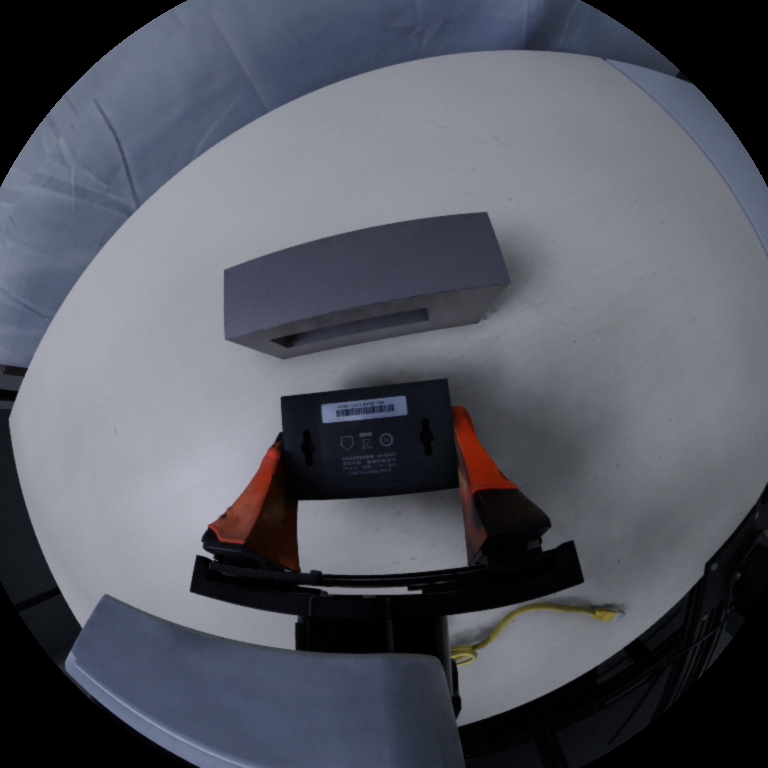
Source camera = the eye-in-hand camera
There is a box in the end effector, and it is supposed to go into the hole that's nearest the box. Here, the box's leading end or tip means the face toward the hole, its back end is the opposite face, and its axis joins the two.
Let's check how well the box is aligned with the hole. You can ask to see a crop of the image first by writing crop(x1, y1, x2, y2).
crop(210, 280, 480, 550)
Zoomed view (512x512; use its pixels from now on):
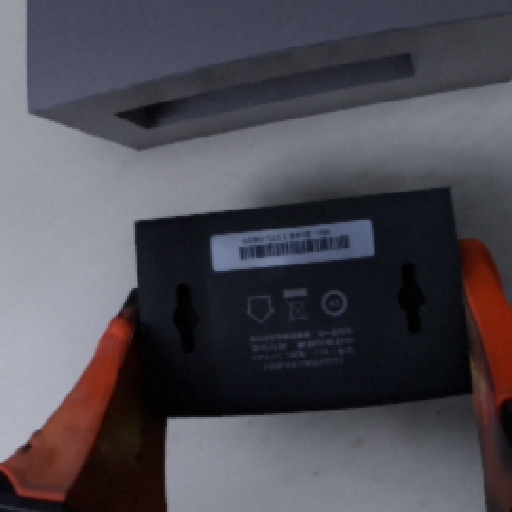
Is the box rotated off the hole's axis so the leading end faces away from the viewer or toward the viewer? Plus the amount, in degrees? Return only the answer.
5° away
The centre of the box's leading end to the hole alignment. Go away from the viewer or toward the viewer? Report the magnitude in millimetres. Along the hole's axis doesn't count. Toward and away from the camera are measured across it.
2.7 mm toward
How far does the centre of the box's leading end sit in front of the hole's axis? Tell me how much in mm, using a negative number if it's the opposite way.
-2.7
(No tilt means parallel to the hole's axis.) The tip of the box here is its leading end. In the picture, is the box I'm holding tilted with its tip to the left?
No
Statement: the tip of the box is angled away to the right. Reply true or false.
true
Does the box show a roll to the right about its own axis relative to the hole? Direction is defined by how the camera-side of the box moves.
yes
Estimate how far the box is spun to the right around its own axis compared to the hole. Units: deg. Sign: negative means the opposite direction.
3
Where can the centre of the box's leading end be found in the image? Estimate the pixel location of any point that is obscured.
(292, 210)
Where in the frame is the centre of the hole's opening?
(268, 92)
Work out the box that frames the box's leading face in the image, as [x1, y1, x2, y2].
[133, 186, 450, 230]
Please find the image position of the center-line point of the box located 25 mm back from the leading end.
(301, 303)
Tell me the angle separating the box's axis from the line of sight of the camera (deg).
81
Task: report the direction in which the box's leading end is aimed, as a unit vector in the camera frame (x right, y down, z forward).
[-0.10, -0.98, 0.17]
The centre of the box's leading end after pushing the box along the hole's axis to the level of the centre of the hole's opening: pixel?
(274, 93)
